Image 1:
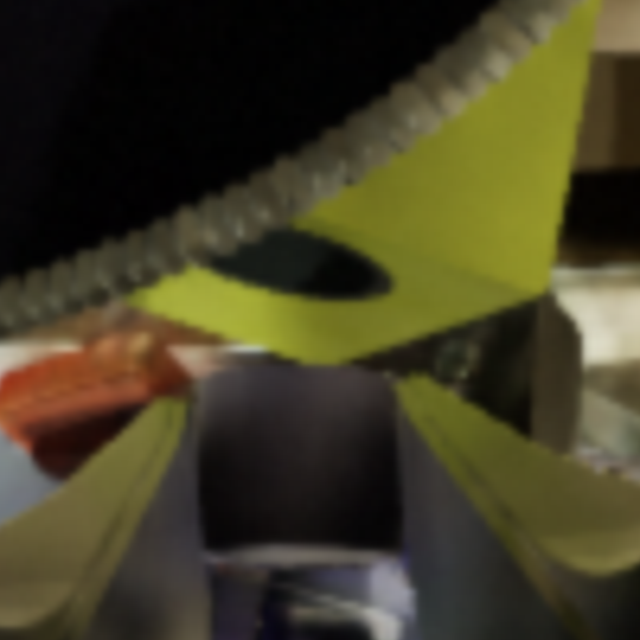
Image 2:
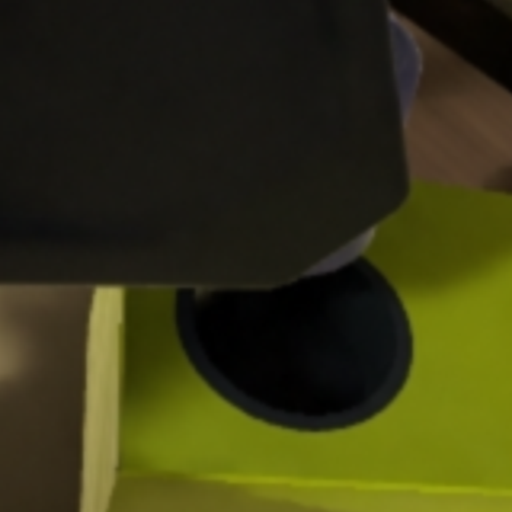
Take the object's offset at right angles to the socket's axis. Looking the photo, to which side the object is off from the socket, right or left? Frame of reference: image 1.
Right
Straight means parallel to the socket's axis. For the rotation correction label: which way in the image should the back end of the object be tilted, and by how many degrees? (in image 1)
Left, 12°
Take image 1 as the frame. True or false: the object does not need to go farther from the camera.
False
